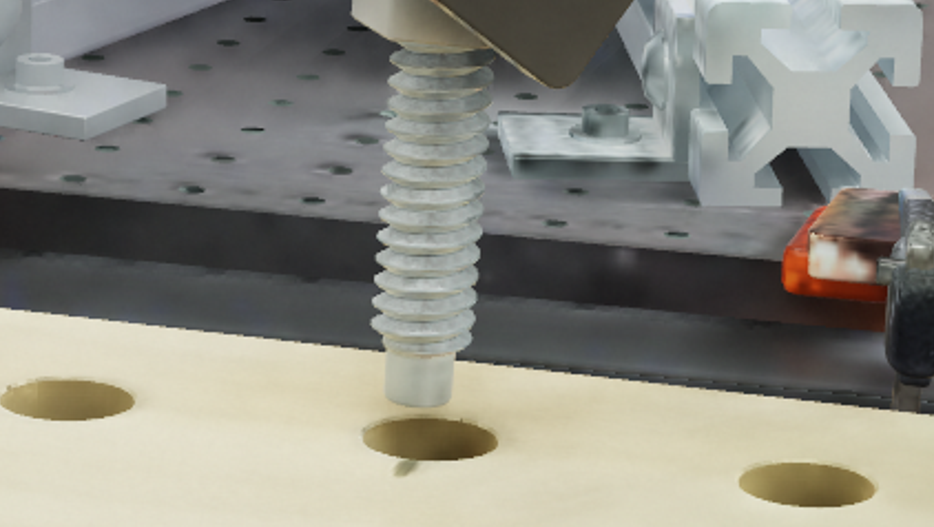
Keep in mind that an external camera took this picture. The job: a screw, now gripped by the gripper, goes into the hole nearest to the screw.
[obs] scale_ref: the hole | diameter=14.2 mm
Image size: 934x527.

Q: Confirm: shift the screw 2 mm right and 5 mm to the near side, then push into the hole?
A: Yes. It's already straight, so go ahead.
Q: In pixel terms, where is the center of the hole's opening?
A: (430, 437)
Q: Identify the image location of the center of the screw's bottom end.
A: (417, 399)
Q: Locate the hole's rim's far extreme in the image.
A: (431, 415)
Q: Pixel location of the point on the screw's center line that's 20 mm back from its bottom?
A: (430, 220)
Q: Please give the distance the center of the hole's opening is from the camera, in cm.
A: 46.7 cm
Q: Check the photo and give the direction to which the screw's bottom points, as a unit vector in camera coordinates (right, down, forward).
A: [-0.09, 0.95, 0.29]
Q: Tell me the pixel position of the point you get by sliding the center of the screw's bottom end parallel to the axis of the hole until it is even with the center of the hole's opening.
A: (416, 421)
